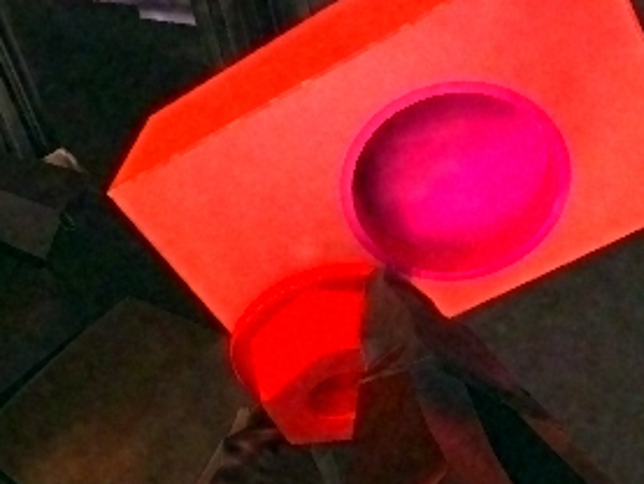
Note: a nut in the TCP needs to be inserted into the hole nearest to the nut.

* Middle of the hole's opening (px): (455, 188)
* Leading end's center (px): (327, 331)
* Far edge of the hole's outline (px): (460, 271)
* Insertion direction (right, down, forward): [-0.03, -0.43, 0.90]
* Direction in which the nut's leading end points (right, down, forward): [-0.24, -0.56, 0.79]
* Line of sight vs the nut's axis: 52°
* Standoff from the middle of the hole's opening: 13.6 mm
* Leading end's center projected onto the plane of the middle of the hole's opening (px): (328, 282)
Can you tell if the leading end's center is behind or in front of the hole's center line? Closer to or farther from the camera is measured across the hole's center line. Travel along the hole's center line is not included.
Behind
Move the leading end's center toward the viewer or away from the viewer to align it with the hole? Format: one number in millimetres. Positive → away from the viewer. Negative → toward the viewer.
-18.2
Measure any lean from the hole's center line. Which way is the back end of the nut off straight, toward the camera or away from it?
Away from the camera, by 11°.
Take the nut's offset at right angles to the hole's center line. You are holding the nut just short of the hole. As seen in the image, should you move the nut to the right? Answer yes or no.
Yes
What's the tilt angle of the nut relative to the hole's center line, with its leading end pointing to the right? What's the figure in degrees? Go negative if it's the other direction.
-11
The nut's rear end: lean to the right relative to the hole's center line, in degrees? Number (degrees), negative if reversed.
11
